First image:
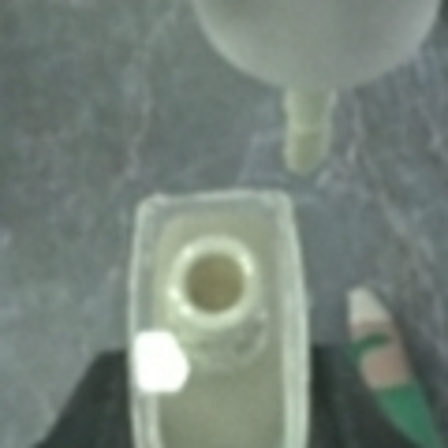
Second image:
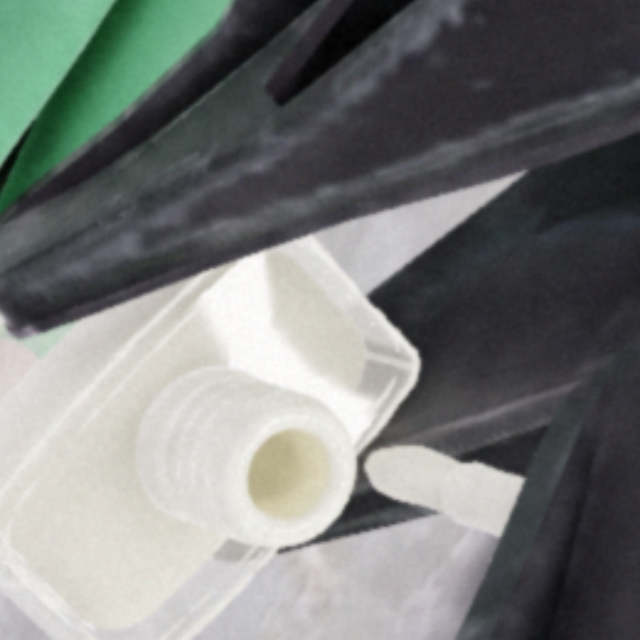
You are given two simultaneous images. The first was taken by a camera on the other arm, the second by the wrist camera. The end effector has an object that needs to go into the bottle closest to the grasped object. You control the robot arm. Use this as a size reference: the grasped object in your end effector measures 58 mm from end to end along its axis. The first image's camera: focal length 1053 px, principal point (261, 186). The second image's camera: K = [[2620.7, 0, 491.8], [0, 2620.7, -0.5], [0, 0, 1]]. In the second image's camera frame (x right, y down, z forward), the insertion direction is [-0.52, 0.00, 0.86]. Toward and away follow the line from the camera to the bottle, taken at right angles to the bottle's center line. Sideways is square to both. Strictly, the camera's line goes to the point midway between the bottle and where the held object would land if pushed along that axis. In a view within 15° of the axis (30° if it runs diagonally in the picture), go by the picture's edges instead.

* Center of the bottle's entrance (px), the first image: (215, 282)
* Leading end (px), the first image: (307, 163)
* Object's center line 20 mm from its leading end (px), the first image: (312, 42)
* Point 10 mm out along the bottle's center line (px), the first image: (212, 251)
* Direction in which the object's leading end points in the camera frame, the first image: [0.02, 0.39, 0.92]
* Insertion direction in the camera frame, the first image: [-0.01, 0.39, 0.92]
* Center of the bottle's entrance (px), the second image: (291, 474)
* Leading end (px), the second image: (381, 463)
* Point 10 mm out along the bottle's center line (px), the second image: (356, 496)
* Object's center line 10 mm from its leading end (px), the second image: (463, 491)
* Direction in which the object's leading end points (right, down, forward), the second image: [-0.53, -0.02, 0.85]
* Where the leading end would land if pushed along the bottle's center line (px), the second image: (202, 408)
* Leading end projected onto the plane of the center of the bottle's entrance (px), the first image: (295, 264)
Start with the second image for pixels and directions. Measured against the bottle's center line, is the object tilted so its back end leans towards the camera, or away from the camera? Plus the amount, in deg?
Away, 1 degree
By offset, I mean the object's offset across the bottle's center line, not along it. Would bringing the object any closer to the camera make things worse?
Yes
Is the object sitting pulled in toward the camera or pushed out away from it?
Pulled in toward the camera, 8.6 mm.
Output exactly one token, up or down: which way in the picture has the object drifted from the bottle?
up
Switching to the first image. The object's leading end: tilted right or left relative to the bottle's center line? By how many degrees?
Right, 2 degrees
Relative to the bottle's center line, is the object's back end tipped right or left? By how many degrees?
Left, 2 degrees
